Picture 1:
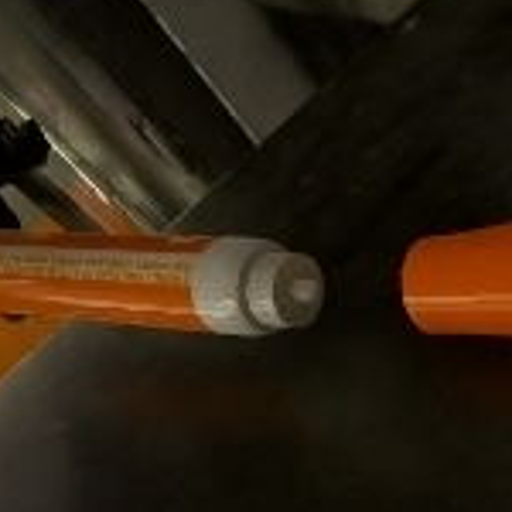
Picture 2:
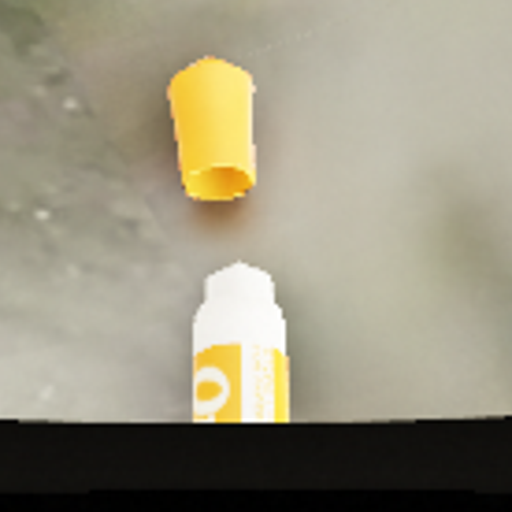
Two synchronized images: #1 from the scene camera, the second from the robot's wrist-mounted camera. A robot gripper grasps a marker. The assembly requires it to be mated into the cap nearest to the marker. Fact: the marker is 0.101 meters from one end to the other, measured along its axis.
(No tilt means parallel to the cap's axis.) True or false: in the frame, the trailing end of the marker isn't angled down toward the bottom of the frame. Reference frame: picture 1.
True
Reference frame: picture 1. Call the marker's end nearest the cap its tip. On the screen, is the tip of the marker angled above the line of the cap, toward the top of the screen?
No
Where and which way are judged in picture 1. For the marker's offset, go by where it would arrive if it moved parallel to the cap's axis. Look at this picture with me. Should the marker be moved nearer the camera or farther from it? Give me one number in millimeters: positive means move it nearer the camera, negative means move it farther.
-3.9 mm
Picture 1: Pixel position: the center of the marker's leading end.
[318, 292]
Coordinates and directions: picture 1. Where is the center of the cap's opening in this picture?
[430, 285]
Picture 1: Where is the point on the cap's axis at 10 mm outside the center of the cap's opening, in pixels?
[379, 289]
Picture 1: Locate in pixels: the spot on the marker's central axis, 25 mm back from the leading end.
[208, 284]
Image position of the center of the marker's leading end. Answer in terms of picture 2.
[238, 263]
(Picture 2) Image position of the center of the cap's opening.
[218, 183]
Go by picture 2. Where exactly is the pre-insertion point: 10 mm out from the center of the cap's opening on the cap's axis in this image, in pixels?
[222, 226]
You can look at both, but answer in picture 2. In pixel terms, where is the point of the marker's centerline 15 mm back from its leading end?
[240, 335]
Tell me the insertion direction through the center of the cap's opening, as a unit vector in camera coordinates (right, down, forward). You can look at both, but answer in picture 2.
[-0.07, -0.90, 0.44]
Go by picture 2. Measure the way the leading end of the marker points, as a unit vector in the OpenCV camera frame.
[0.00, -0.86, 0.50]
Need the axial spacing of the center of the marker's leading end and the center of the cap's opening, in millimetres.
19.6 mm
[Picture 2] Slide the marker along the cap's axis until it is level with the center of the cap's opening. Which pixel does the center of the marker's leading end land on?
[230, 175]
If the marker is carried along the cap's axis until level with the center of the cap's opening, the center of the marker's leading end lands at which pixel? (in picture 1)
[416, 285]
